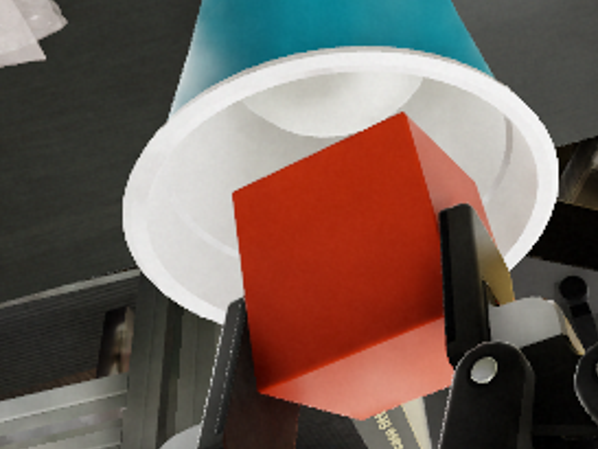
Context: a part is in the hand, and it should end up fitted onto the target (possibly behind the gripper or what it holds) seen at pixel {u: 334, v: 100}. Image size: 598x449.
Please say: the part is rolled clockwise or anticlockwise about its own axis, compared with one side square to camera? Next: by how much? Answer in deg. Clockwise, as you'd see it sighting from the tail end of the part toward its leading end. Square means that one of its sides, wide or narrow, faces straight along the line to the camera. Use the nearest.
21.5 deg anticlockwise
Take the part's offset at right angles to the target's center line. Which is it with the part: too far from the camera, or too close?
Too close to the camera, 4.7 mm.
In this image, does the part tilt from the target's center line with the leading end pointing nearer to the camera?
yes
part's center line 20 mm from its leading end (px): (379, 264)
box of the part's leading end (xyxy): [229, 108, 475, 247]
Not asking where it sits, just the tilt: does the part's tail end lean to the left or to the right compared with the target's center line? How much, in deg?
5.0 deg right
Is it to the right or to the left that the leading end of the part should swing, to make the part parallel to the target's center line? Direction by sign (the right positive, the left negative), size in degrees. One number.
5.0
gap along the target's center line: 35.4 mm
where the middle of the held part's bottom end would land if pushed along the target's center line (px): (346, 85)
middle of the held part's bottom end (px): (360, 185)
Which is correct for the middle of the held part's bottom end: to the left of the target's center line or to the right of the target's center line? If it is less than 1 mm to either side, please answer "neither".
right
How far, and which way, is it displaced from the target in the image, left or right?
3.8 mm right
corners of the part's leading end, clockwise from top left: (229, 191), (403, 108), (475, 181), (326, 247)
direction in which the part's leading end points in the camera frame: [-0.24, -0.76, 0.60]
